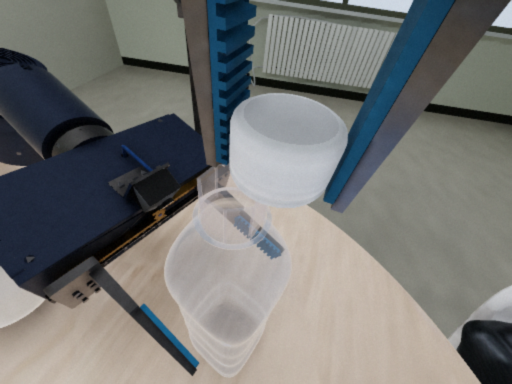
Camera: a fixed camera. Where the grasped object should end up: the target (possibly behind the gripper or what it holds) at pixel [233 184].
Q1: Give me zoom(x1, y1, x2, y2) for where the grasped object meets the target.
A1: zoom(100, 60, 330, 290)
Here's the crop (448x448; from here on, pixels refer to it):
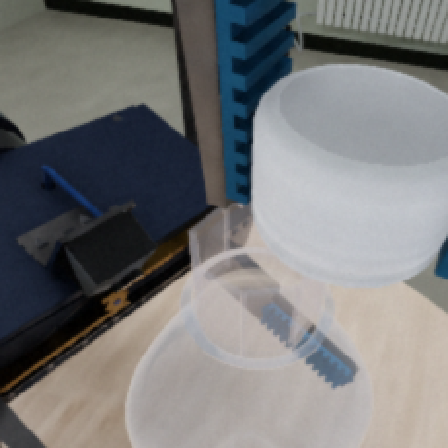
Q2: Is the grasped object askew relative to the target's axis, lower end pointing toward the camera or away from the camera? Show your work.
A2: Lower end at [345, 223]
20 mm back along its center line: [369, 120]
If it were straight, that would be at [369, 116]
The difference has a component of 3.8 px toward the camera
At about 3.2 px/mm, that's 3.8 / 3.2 = 1.2 mm
Its rear end leans asin(1.2 / 20) = 3° that way, so its lower end points away from the camera
Answer: away
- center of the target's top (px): [260, 243]
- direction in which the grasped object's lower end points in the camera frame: [-0.10, 0.67, 0.74]
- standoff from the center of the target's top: 7.6 mm
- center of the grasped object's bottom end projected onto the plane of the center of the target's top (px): [338, 253]
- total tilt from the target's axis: 3°
